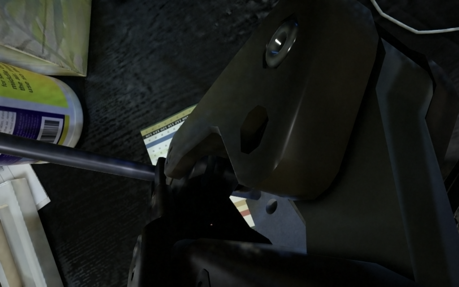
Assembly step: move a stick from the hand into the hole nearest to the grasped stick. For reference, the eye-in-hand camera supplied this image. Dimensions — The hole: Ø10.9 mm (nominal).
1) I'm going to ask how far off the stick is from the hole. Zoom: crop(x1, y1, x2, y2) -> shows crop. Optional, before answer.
crop(220, 140, 320, 240)
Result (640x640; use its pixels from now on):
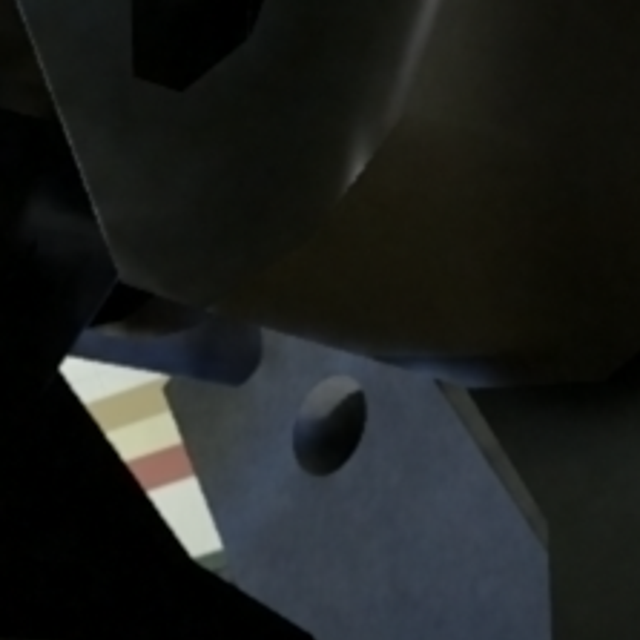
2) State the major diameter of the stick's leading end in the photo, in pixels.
84 px
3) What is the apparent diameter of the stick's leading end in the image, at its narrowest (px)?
48 px
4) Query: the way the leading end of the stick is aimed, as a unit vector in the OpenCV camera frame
[0.87, 0.26, 0.42]
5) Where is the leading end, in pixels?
(243, 346)
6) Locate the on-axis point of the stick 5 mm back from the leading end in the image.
(202, 338)
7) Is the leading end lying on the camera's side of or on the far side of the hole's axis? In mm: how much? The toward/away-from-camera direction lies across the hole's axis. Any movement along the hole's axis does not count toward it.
camera's side, 1.3 mm
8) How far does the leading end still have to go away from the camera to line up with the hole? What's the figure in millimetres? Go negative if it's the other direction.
1.3
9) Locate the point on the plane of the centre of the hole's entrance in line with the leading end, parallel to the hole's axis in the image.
(348, 399)
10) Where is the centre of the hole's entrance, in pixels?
(328, 425)
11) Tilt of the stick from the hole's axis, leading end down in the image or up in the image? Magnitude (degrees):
up, 13°
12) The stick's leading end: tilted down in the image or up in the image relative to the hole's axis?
up
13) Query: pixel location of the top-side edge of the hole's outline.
(349, 377)
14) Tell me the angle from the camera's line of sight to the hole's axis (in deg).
51°
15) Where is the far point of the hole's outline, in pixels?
(299, 410)
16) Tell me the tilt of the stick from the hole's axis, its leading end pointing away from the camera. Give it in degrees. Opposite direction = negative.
1
